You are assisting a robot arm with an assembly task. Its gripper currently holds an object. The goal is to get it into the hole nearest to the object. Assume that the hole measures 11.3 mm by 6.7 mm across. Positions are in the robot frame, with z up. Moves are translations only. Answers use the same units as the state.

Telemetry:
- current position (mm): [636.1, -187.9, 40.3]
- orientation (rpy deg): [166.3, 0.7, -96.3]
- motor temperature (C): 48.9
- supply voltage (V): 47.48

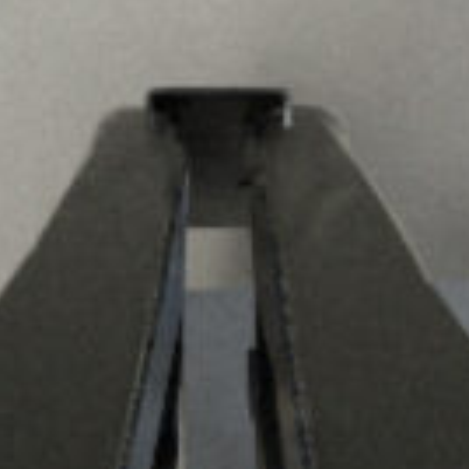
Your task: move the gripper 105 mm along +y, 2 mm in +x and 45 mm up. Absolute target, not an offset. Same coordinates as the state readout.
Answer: [638.1, -82.9, 85.3]
